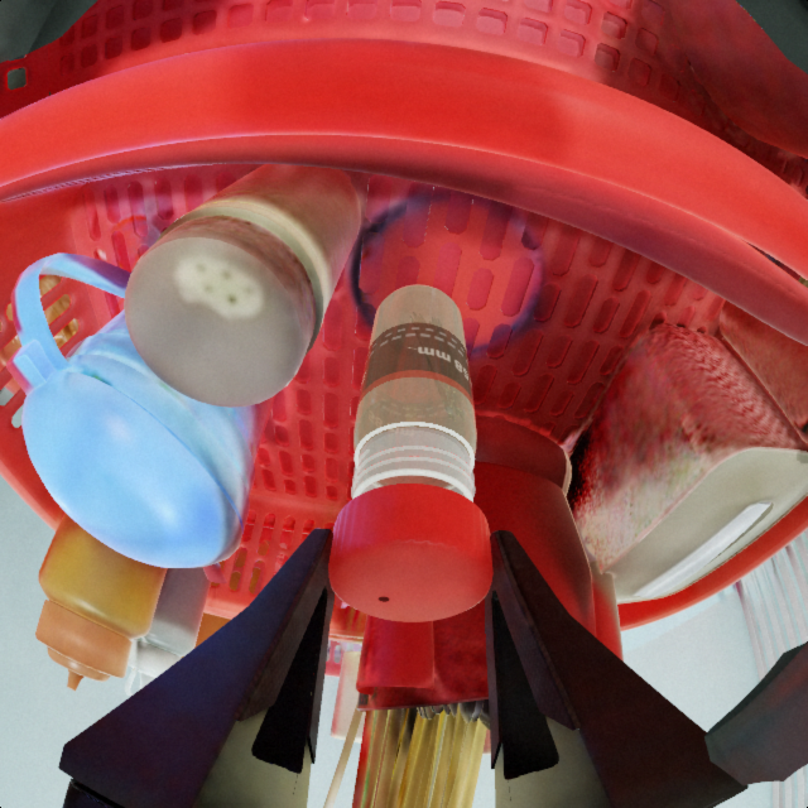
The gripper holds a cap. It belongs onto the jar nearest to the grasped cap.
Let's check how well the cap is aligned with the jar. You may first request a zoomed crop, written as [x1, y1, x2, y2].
[320, 450, 570, 700]
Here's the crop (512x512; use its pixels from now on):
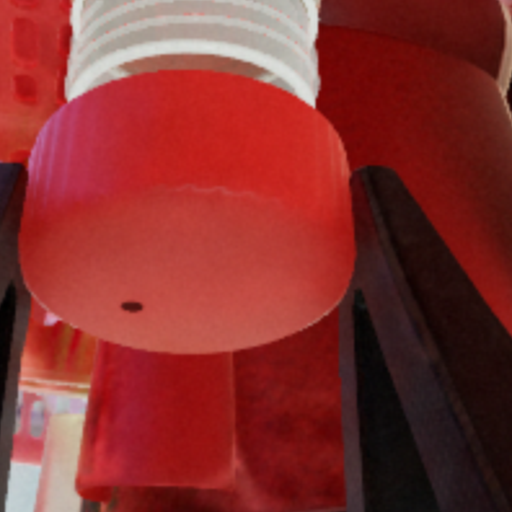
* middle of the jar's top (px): [191, 119]
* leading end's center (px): [188, 180]
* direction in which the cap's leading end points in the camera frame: [0.03, -0.54, 0.84]
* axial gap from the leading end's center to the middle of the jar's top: 8 mm
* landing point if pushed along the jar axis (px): [190, 128]
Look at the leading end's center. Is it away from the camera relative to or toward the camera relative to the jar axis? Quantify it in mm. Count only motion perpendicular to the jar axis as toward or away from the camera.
2 mm away
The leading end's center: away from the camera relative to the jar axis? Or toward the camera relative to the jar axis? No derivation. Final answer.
away
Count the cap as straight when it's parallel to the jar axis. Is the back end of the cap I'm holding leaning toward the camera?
Yes.
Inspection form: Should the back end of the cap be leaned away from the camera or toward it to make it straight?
The back end should be leaned 11.2° away from the camera.
